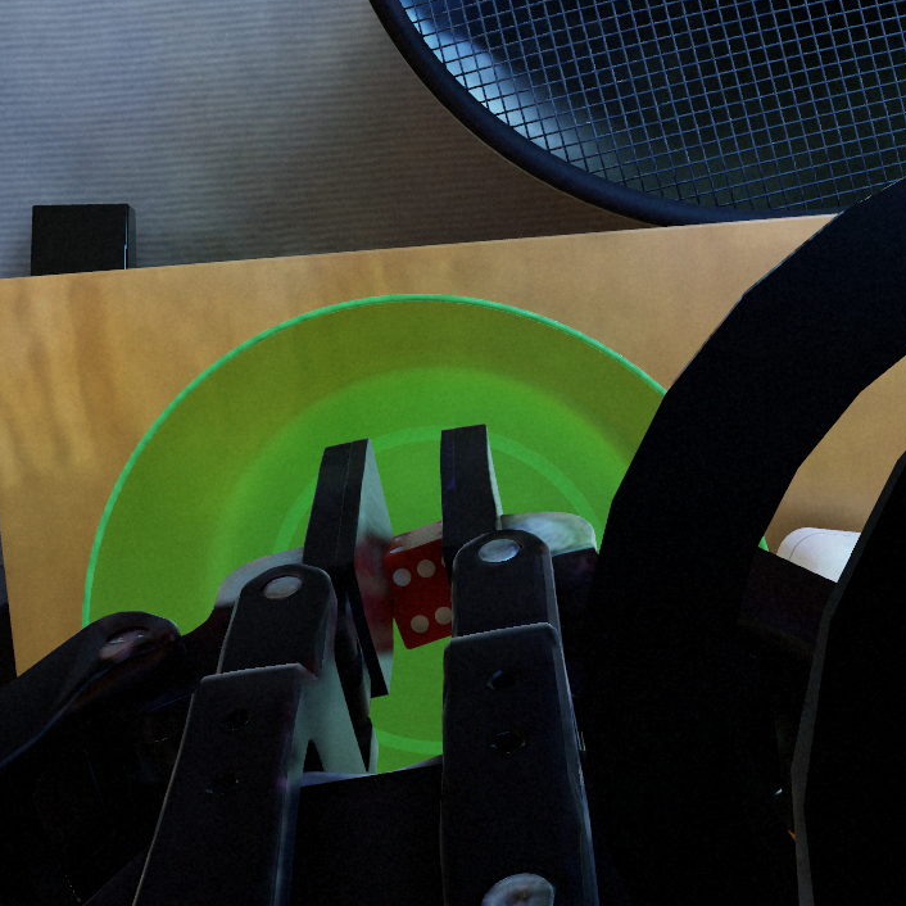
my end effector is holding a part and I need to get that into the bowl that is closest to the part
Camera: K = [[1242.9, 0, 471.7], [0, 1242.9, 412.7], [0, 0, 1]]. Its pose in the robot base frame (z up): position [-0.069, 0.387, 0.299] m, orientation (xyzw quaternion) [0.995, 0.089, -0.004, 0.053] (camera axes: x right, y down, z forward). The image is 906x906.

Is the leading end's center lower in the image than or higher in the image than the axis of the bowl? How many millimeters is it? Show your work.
Leading end at (439, 566), bowl at (429, 648)
Gap along the axis ≈ 11.1 mm
Pushed straight in, it lands at (442, 551)
Its miss has a component of 97.1 px toward the top of the picture
Scale that way ≈ 5.79 px/mm
Offset = 97.1 / 5.79 = 16.8 mm
=> Higher, 16.8 mm
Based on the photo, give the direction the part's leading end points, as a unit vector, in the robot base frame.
[0.00, 0.03, -1.00]
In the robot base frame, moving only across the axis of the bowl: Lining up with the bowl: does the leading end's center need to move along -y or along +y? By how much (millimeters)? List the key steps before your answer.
Move right ≈ -2.3 mm, along [0.98, 0.18, 0.00]
Move toward the bottom of the picture ≈ 16.8 mm, along [0.18, -0.98, 0.00]
y: -2.3 × 0.18 + 16.8 × -0.98 = -16.9 mm
=> -y, 16.9 mm
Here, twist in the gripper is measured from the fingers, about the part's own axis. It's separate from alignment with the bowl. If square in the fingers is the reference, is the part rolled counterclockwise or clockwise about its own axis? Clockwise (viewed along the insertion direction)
Counterclockwise
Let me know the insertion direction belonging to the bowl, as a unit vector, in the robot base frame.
[0.00, 0.00, -1.00]
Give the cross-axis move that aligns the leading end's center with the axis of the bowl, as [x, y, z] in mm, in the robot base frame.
[0.7, -16.9, 0.0]
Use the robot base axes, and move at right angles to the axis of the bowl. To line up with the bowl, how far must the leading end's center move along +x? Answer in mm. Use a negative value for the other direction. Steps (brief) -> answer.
Move right ≈ -2.3 mm, along [0.98, 0.18, 0.00]
Move toward the bottom of the picture ≈ 16.8 mm, along [0.18, -0.98, 0.00]
x: -2.3 × 0.98 + 16.8 × 0.18 = 0.8 mm
=> 0.8
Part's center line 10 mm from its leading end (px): (436, 583)
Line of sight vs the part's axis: 15°
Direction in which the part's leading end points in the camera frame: [0.02, -0.14, 0.99]
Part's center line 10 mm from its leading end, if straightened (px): (436, 581)
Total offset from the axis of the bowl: 16.9 mm
